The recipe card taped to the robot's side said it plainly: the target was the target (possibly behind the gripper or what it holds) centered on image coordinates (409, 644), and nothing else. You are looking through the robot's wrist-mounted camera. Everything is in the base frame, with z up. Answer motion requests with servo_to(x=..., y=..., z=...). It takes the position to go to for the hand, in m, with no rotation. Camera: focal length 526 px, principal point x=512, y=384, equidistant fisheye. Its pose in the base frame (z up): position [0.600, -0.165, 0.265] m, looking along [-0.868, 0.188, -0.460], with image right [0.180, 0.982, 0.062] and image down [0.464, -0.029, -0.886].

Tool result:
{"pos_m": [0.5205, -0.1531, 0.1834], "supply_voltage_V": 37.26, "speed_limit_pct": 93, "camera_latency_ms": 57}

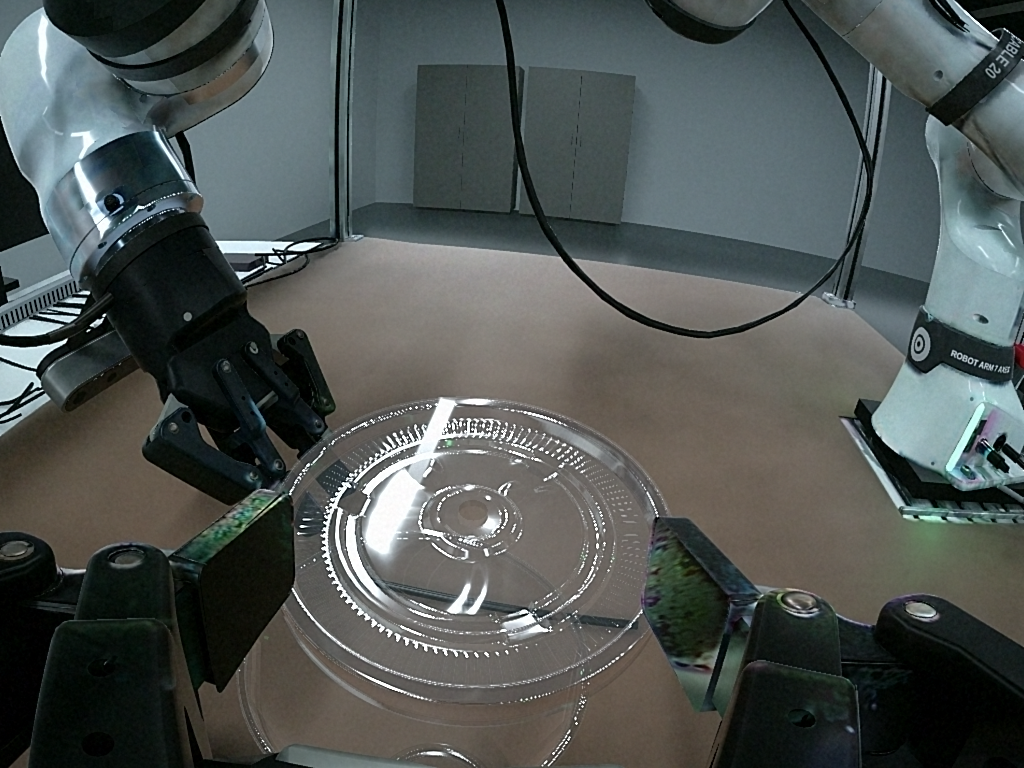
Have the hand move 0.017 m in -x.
servo_to(x=0.5035, y=-0.1531, z=0.1834)
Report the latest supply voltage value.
37.26 V
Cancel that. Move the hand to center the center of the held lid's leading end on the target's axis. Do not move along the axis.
servo_to(x=0.5337, y=-0.1712, z=0.1834)
